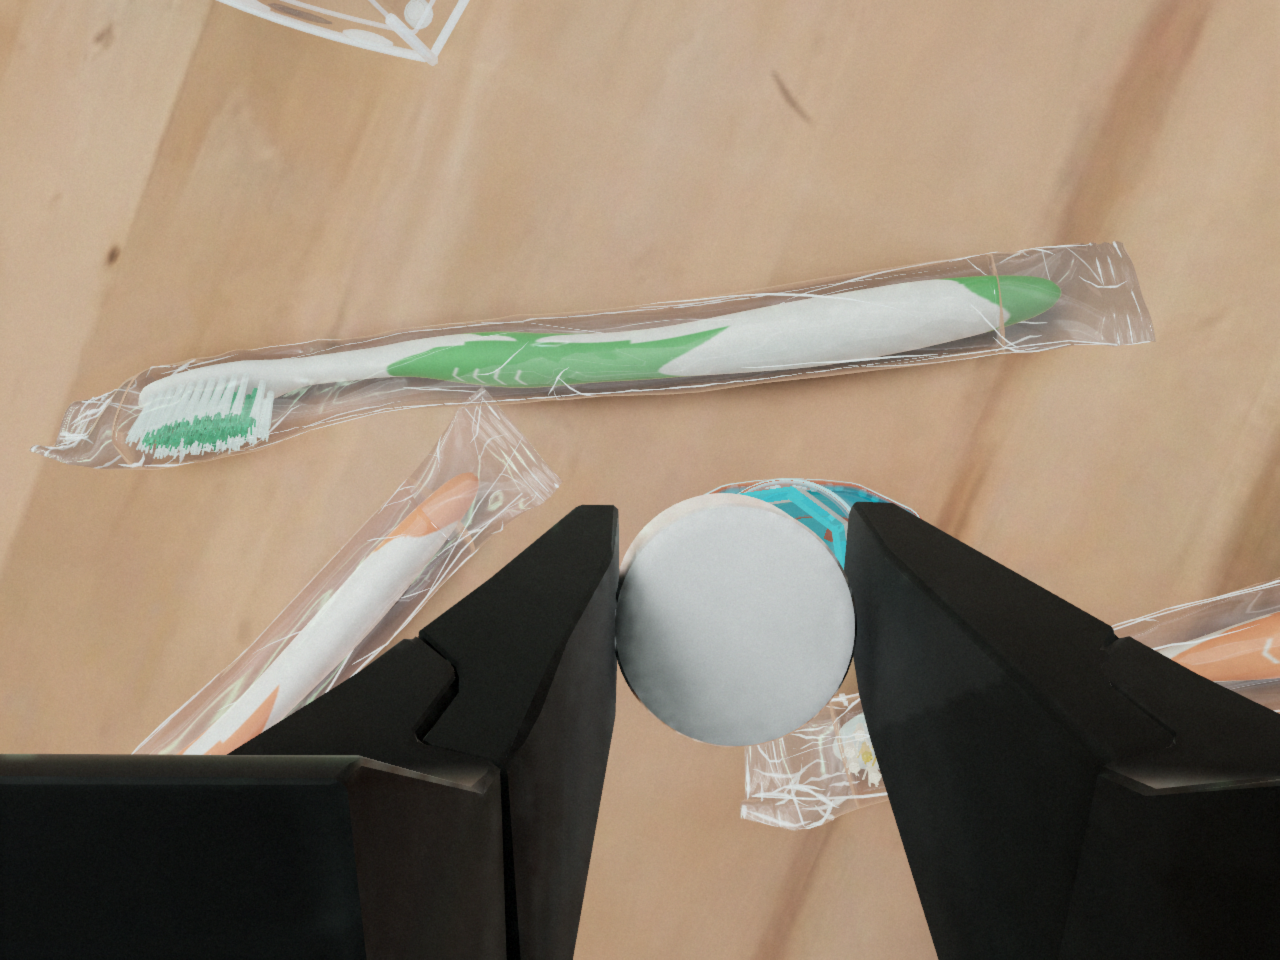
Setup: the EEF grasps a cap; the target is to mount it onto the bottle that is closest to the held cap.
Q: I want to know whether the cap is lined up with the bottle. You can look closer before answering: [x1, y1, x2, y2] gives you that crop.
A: [580, 400, 960, 780]
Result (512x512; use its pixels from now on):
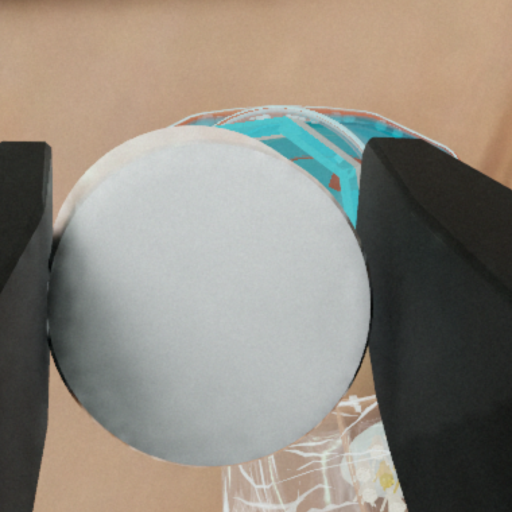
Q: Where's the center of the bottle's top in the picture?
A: (259, 223)
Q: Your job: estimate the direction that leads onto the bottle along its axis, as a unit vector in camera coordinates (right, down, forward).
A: [0.23, 0.03, 0.97]
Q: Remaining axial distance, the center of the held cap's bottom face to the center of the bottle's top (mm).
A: Hard to tell from nearly end-on: roughly 0 to 12 mm. A side view would help.
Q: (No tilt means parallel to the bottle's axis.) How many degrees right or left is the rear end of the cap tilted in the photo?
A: 12° right.
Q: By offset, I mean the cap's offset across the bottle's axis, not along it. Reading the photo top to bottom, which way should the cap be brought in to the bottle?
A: Toward the top
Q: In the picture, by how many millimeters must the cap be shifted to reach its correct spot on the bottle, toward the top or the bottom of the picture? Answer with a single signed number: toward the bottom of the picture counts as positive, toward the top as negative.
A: -3.6 mm
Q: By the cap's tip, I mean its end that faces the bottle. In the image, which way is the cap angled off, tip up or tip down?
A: Tip up
